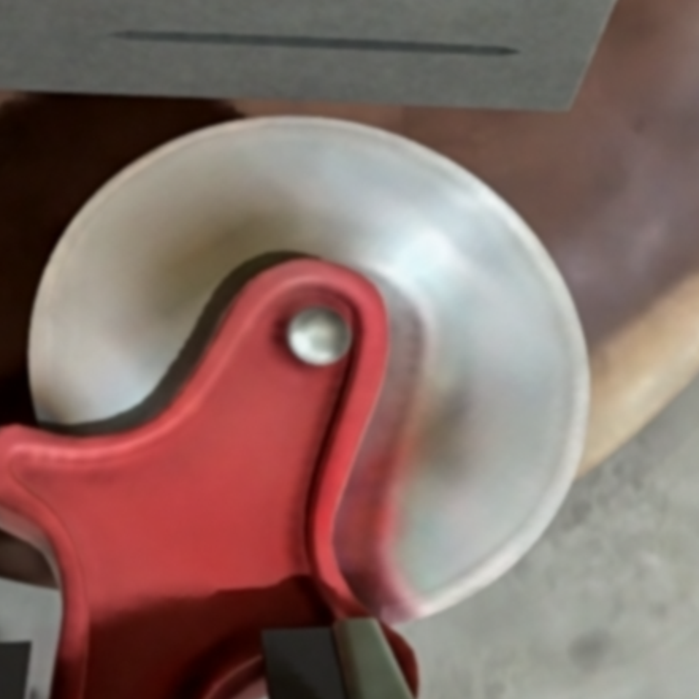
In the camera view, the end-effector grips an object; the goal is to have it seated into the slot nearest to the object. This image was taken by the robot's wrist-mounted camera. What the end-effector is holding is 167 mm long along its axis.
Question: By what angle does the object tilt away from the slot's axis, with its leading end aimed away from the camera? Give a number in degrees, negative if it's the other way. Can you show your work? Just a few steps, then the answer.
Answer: If it were straight, the object would be seen about 55° from end-on
It's seen about 55° from end-on
Its back end leans 55 - 55 = 0°
Final answer: 0

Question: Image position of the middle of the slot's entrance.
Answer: (316, 42)

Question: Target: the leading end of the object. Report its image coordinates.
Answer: (300, 116)

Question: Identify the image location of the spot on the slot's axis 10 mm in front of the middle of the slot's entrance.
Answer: (319, 99)

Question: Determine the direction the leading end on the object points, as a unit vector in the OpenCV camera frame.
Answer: [-0.03, -0.78, 0.63]

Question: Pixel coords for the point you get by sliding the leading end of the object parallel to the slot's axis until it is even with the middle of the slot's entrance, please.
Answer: (297, 42)

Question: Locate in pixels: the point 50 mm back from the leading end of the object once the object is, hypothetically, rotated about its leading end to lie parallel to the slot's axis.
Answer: (317, 457)
